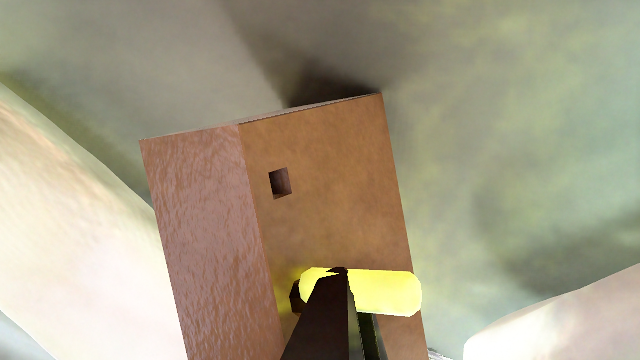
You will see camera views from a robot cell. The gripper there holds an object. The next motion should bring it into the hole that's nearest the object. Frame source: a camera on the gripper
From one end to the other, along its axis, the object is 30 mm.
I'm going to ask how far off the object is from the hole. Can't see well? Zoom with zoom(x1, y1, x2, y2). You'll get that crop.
zoom(240, 170, 430, 360)
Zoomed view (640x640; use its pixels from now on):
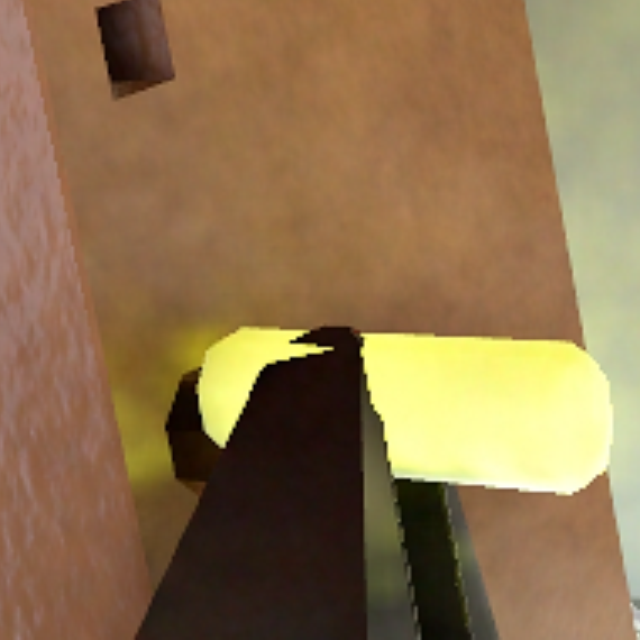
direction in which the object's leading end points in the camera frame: [-0.76, 0.05, 0.65]
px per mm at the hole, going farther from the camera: 10.0
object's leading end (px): x=223, y=393

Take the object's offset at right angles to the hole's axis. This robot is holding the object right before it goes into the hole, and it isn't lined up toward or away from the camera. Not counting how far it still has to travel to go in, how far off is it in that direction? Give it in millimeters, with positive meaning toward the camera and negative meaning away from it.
-1 mm

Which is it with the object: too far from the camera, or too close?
Too far from the camera, 1 mm.
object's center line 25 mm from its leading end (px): x=531, y=412

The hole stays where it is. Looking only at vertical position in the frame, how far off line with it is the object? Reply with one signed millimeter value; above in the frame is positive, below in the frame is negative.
+3 mm

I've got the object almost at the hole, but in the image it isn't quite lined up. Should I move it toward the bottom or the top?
bottom
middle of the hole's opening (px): x=212, y=430

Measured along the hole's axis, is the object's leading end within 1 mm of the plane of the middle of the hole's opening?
yes
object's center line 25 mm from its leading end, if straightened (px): x=531, y=410
